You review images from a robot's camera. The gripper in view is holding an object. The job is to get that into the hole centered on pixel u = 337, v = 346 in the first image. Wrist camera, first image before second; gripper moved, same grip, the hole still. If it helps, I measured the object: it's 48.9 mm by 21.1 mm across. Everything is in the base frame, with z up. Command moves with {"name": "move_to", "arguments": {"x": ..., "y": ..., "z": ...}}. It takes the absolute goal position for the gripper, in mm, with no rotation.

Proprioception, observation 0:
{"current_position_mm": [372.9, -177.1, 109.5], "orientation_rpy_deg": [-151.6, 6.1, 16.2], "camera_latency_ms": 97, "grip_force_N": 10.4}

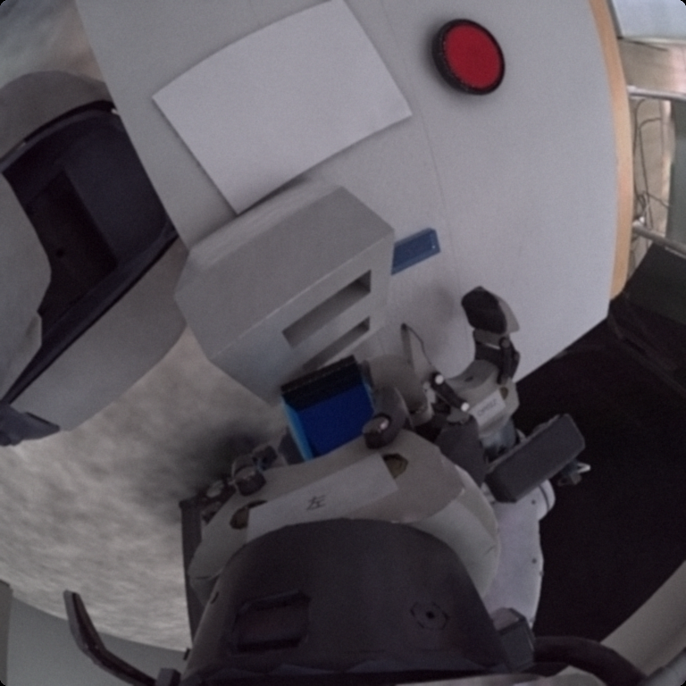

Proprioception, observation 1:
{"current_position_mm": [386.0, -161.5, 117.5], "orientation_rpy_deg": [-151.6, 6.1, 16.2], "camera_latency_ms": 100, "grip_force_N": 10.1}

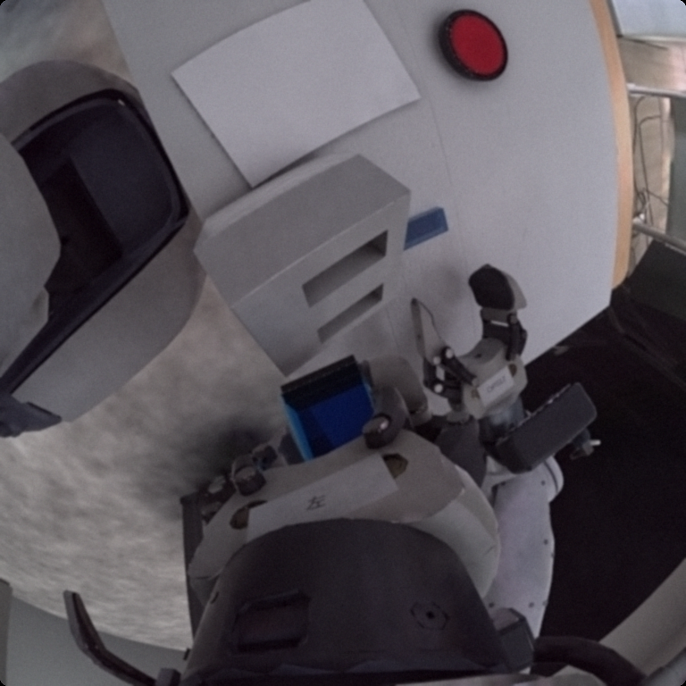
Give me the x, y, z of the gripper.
[386.0, -161.5, 117.5]

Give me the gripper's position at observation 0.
[372.9, -177.1, 109.5]

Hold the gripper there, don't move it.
{"name": "move_to", "arguments": {"x": 386.0, "y": -161.5, "z": 117.5}}
